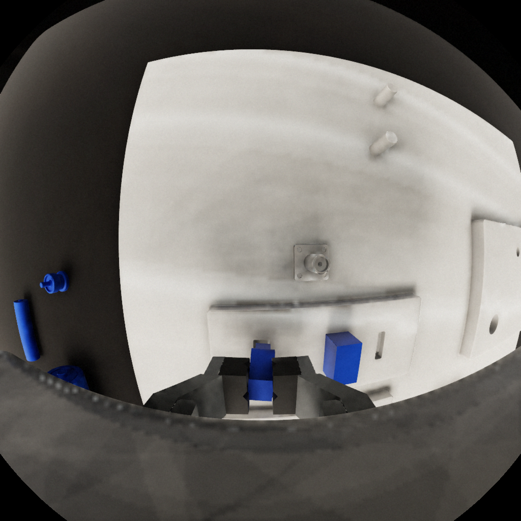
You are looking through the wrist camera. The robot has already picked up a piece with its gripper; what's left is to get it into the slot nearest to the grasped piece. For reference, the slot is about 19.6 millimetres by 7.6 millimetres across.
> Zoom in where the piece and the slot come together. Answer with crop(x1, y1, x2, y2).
crop(230, 300, 330, 400)
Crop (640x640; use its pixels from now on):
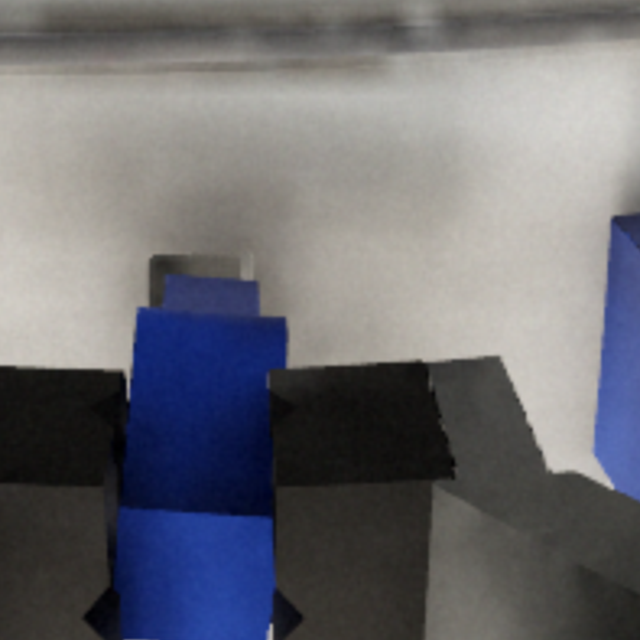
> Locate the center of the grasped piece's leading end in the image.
(202, 389)
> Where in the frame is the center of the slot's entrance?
(202, 370)
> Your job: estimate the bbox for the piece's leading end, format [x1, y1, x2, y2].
[149, 273, 259, 496]
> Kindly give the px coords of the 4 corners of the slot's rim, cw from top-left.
(147, 255), (251, 251), (253, 475), (155, 479)
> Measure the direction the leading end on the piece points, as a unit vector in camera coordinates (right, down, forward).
[0.02, -0.03, 1.00]
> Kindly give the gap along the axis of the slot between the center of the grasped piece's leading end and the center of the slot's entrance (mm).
2.9 mm
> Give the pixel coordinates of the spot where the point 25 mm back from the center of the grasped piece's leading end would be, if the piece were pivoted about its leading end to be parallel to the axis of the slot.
(223, 585)
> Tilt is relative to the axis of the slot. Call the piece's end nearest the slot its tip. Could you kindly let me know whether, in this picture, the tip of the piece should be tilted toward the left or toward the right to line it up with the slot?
The tip should be tilted toward the left.
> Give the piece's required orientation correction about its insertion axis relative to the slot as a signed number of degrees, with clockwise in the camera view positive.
-5°
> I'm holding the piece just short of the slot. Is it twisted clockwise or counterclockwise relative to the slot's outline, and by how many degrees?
Clockwise, 5 degrees.
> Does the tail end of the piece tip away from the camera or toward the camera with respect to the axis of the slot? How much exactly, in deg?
Toward, 1°
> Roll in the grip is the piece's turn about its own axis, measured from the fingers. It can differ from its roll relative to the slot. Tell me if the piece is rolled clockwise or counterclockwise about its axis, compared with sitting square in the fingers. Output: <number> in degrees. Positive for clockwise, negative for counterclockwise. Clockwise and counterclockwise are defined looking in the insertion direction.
5
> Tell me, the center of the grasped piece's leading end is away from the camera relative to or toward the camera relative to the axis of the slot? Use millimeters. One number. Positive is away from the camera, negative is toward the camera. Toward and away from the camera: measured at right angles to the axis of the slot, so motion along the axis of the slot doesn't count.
0.1
